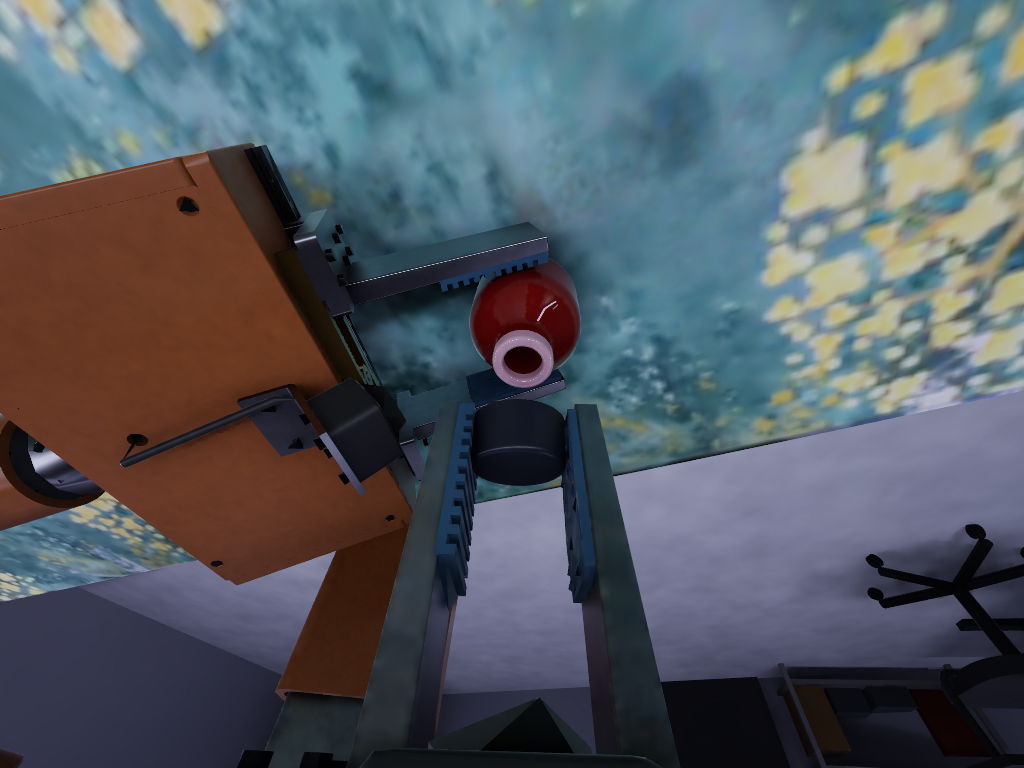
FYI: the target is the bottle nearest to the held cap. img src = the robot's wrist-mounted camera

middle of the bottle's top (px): [522, 364]
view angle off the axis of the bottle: 35°
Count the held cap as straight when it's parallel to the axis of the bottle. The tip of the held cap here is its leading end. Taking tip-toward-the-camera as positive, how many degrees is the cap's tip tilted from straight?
17 degrees
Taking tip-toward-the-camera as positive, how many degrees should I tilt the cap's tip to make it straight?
-17 degrees
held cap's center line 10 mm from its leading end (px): [517, 456]
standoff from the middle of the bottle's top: 32.7 mm
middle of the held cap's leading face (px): [518, 423]
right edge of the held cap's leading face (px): [564, 424]
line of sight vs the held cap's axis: 61°
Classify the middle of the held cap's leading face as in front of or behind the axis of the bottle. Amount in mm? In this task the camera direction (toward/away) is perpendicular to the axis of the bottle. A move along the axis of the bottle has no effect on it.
3.1 mm in front
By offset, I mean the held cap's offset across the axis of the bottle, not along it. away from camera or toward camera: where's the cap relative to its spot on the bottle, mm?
toward camera, 3.1 mm
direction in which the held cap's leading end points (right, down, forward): [0.03, -0.82, 0.57]
